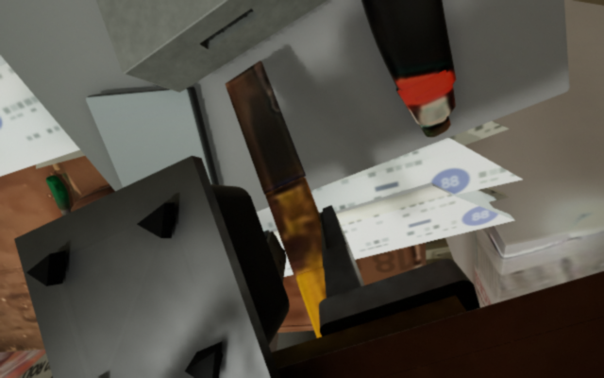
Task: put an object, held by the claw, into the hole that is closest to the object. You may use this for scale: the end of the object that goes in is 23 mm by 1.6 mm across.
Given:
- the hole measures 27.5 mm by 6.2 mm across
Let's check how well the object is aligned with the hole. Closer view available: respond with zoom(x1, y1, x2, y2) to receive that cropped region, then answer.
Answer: zoom(100, 0, 340, 240)
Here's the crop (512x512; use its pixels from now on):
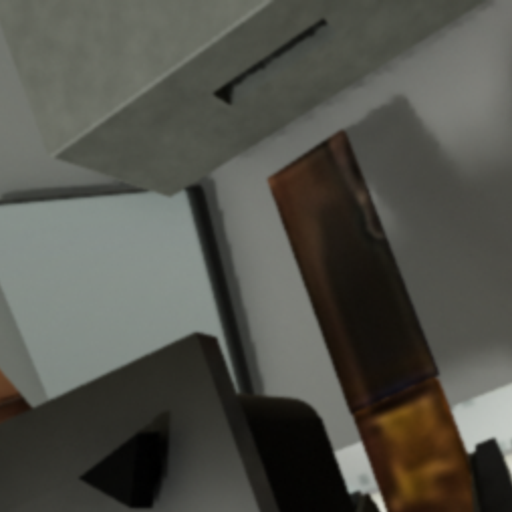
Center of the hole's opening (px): [274, 64]
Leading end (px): [305, 155]
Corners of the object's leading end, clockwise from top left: [267, 177], [341, 128], [344, 131], [271, 180]
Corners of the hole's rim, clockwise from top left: [211, 93], [323, 17], [338, 34], [230, 105]
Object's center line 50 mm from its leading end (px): [375, 344]
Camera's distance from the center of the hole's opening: 14.0 cm
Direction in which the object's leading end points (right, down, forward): [-0.35, -0.92, 0.16]
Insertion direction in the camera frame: [-0.36, -0.93, 0.03]
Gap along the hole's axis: 7 mm
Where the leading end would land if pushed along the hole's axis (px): [294, 127]
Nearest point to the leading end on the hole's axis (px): [287, 97]
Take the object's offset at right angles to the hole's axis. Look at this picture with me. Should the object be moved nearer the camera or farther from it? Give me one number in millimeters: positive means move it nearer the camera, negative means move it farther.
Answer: +24 mm
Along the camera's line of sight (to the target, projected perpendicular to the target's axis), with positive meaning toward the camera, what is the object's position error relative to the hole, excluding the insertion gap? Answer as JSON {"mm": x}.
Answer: {"mm": -24}
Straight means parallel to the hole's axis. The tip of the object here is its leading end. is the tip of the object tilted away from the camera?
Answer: yes
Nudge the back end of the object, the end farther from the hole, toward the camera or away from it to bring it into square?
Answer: Away from it
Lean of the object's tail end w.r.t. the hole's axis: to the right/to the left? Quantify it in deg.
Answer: 0 degrees
